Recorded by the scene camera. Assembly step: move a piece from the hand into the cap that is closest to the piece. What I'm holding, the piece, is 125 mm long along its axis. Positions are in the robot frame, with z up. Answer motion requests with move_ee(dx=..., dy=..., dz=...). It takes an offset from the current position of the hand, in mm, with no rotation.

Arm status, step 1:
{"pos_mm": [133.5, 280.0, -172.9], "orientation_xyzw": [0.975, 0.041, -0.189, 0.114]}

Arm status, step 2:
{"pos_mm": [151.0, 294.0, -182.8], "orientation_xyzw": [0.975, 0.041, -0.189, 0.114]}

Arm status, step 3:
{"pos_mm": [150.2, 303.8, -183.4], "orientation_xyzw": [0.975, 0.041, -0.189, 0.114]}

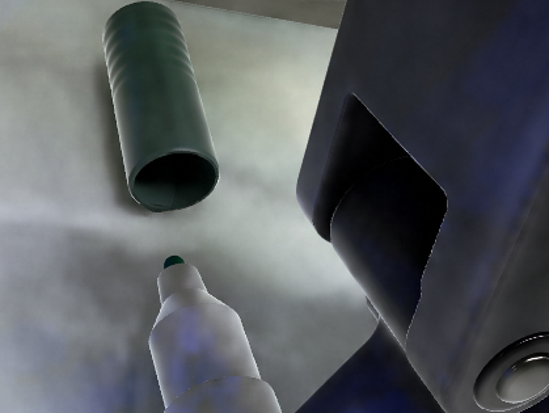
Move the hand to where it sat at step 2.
move_ee(dx=0.8, dy=-9.8, dz=0.6)
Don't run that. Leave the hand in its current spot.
move_ee(dx=0.0, dy=0.0, dz=0.0)
